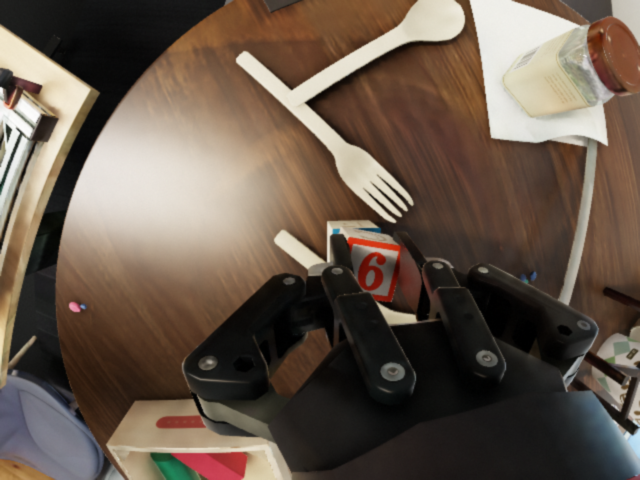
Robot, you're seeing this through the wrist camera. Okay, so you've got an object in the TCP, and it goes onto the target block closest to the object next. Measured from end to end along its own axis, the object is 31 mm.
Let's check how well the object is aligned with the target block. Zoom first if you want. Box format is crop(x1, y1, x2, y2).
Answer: crop(310, 210, 410, 310)
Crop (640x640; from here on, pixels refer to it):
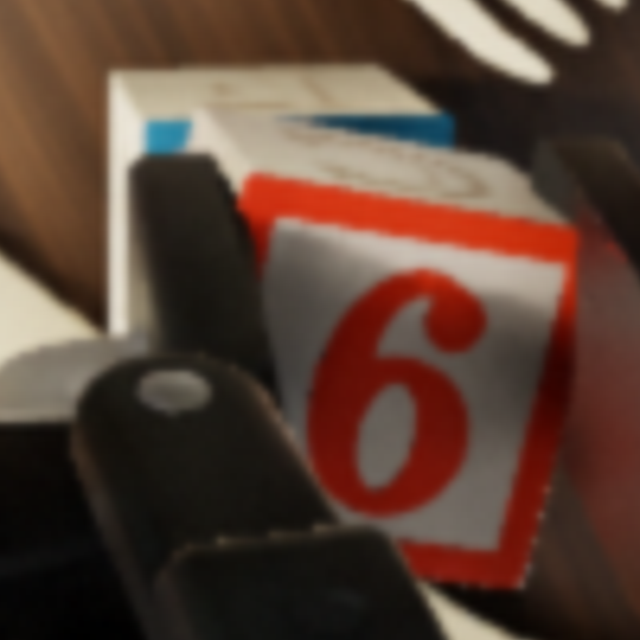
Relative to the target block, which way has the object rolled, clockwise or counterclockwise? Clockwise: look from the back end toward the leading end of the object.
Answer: clockwise
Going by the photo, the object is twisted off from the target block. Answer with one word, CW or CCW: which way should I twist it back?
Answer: CCW
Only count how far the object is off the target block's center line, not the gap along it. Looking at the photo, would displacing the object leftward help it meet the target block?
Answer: Yes
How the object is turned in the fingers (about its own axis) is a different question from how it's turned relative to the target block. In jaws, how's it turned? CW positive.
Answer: +12°
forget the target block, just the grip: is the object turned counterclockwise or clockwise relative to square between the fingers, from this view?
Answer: clockwise
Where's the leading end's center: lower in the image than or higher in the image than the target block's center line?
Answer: lower
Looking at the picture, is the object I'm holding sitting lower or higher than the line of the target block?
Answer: lower
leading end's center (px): (319, 291)
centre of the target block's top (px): (295, 270)
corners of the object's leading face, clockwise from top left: (195, 103), (506, 158), (435, 469), (131, 422)
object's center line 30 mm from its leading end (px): (383, 390)
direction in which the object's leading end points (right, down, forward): [-0.05, -0.20, 0.98]
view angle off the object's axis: 17 deg
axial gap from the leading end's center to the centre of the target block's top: 4.5 mm
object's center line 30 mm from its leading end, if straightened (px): (385, 382)
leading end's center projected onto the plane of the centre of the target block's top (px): (311, 280)
